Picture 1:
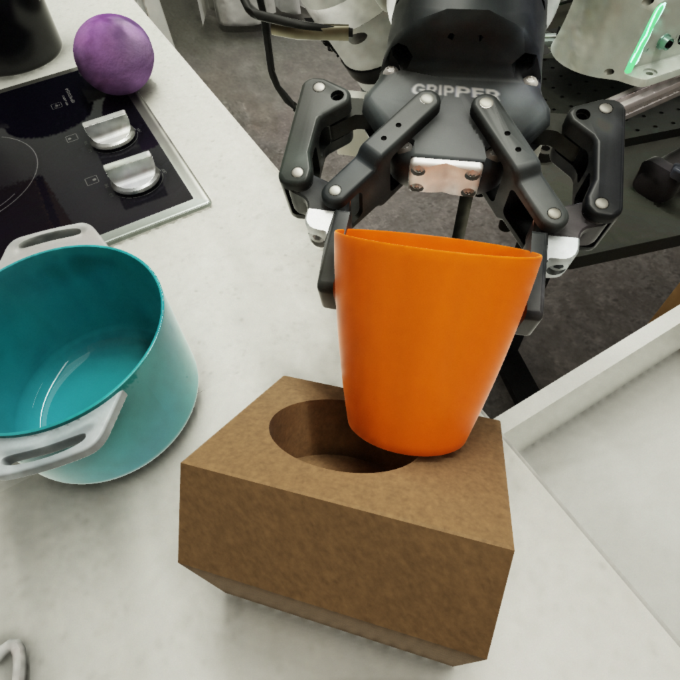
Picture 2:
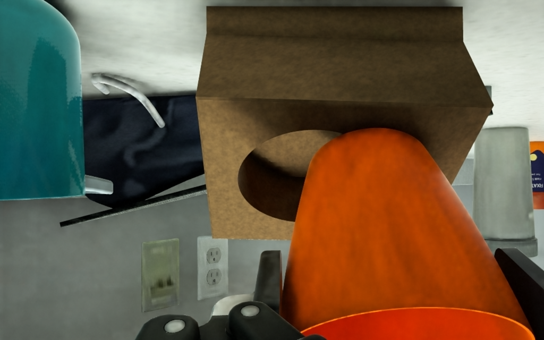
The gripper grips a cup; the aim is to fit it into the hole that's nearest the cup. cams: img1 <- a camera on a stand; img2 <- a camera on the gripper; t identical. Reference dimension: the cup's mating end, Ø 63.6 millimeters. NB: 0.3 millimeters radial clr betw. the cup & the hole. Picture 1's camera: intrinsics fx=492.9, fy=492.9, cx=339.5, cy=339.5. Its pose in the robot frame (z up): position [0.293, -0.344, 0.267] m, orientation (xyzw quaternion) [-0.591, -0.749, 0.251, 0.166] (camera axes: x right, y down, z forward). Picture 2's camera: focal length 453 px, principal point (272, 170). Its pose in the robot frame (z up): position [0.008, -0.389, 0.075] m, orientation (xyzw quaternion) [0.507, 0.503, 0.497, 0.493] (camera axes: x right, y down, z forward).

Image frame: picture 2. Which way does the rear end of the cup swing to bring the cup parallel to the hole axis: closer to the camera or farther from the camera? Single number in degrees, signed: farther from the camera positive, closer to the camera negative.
0
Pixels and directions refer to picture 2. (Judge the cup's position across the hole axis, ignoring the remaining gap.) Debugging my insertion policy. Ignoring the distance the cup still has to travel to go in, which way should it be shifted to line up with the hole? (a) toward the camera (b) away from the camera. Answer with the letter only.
b
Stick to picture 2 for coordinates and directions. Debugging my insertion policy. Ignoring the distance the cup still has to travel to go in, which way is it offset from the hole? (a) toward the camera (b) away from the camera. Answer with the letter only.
a
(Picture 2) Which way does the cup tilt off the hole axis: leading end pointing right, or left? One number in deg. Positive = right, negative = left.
1
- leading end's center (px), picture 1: (406, 427)
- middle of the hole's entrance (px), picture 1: (346, 430)
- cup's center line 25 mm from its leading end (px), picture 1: (414, 373)
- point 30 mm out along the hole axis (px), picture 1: (355, 363)
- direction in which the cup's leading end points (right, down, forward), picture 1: [-0.10, 0.96, 0.28]
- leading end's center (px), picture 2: (367, 169)
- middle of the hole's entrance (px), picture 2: (309, 181)
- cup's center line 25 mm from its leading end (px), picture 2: (375, 217)
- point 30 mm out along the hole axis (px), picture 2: (313, 239)
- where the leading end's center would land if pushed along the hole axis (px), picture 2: (366, 165)
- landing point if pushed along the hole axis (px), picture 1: (405, 431)
